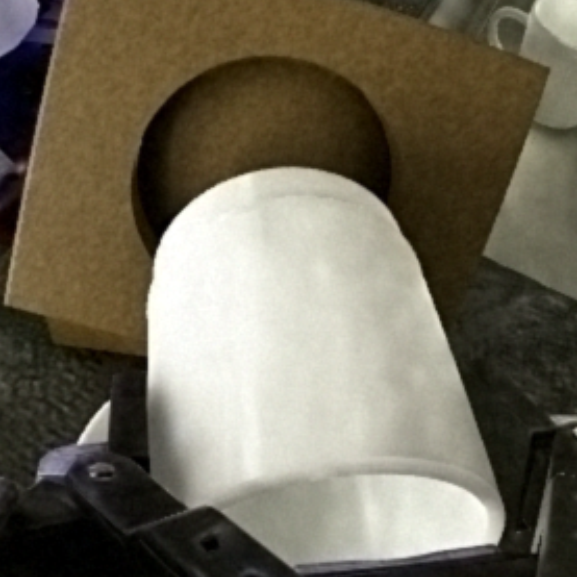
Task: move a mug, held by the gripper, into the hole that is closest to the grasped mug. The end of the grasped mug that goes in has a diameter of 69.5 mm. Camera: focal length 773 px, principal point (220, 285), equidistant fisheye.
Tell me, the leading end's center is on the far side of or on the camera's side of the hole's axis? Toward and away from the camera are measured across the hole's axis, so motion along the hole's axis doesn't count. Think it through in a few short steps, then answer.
Leading end at (279, 269), hole at (268, 193)
Gap along the axis ≈ 12.1 mm
Pushed straight in, it lands at (276, 252)
Its miss has a component of 59.6 px away from the camera
Scale that way ≈ 3.44 px/mm
Offset = 59.6 / 3.44 = 17.3 mm
Answer: Far side

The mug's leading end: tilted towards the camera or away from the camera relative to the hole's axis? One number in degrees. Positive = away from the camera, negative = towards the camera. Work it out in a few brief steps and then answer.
Leading end at (279, 269)
50 mm back along its center line: (306, 419)
If it were straight, that would be at (297, 360)
The difference has a component of 65.8 px away from the camera
At about 4.0 px/mm, that's 65.8 / 4.0 = 16.4 mm
Its back end leans asin(16.4 / 50) = 19° that way, so its leading end points towards the camera
Answer: -19
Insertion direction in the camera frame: [0.00, -0.40, 0.92]
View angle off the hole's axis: 17°
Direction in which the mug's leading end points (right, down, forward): [-0.06, -0.67, 0.74]
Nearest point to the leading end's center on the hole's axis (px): (271, 207)
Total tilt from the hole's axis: 19°
